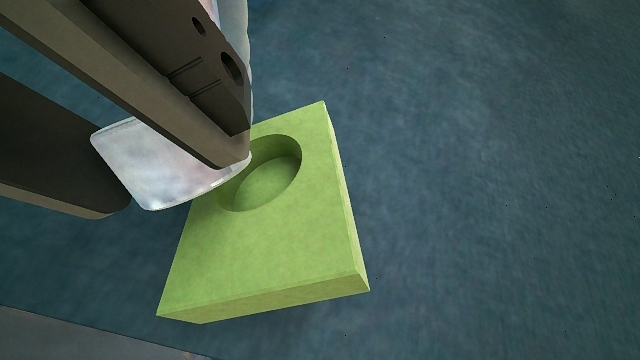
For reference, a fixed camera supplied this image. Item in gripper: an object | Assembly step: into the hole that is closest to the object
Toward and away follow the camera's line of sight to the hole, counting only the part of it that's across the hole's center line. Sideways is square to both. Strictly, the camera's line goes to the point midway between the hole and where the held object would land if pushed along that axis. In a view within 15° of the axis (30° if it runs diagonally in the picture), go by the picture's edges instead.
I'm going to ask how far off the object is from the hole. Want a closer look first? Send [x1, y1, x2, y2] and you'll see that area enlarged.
[60, 50, 370, 360]
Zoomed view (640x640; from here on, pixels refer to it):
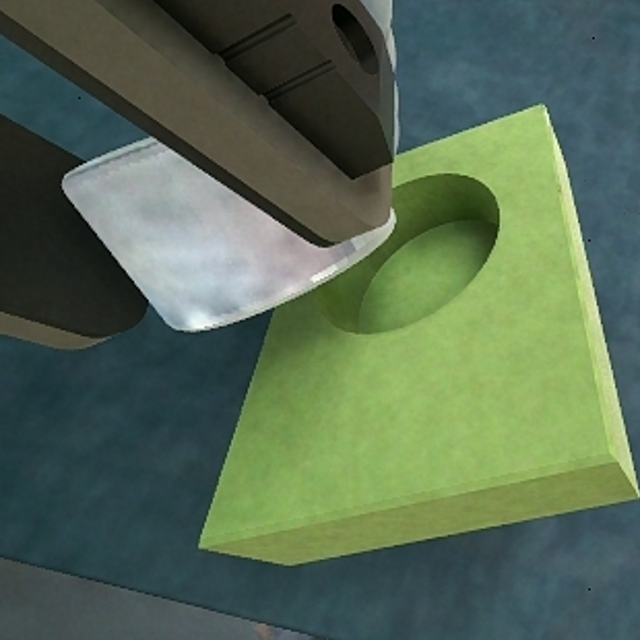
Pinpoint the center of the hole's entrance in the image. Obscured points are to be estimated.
(404, 244)
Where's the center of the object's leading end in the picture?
(294, 268)
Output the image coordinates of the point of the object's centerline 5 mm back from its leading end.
(276, 238)
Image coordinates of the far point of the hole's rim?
(362, 207)
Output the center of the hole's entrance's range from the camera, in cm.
8.3 cm
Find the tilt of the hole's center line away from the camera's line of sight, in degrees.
53 degrees
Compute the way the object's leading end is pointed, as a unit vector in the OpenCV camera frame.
[0.32, 0.86, 0.40]
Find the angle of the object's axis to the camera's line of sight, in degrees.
78 degrees
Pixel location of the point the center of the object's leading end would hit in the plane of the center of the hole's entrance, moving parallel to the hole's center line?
(331, 300)
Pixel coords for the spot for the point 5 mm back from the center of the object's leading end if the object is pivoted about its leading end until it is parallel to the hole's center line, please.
(270, 247)
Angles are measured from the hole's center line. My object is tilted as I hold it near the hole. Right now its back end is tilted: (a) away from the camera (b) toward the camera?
a
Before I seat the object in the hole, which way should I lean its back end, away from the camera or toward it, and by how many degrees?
Toward the camera, by 20 degrees.
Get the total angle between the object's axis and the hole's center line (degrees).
25 degrees
